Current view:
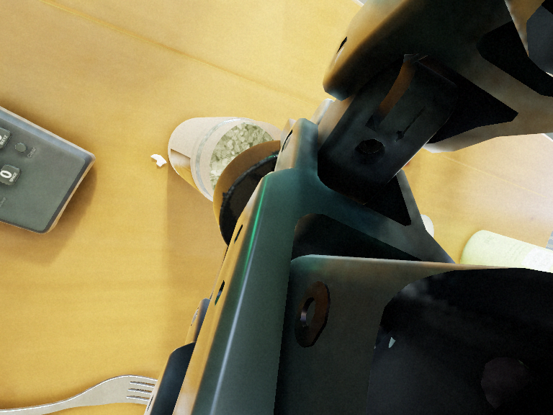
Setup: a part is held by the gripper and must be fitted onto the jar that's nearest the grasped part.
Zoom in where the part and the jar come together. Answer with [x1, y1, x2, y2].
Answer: [160, 50, 390, 280]
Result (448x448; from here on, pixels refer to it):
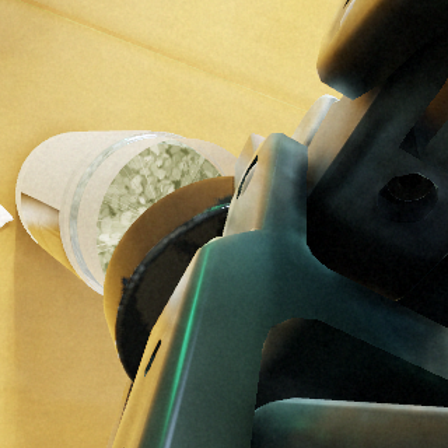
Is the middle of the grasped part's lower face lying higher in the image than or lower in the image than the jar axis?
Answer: lower
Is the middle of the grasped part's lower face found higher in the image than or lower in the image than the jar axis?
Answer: lower
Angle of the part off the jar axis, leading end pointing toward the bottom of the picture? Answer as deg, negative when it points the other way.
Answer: -18
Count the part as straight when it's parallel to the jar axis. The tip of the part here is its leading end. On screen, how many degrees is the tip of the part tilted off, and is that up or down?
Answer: 18°, up
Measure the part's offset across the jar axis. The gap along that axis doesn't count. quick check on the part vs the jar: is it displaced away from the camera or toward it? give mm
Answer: away from the camera, 3.7 mm
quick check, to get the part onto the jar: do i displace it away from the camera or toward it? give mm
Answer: toward the camera, 3.7 mm
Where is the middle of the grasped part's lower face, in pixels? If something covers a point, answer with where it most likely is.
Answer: (218, 286)
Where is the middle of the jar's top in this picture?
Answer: (165, 227)
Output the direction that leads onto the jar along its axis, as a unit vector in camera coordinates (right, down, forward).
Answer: [-0.48, -0.26, 0.84]
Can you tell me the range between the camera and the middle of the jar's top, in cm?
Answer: 13.2 cm
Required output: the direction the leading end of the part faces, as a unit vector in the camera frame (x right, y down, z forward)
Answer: [-0.34, -0.52, 0.78]
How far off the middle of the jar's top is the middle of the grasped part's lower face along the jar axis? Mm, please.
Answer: 25.6 mm
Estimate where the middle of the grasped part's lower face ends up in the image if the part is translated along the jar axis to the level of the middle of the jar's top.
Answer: (167, 261)
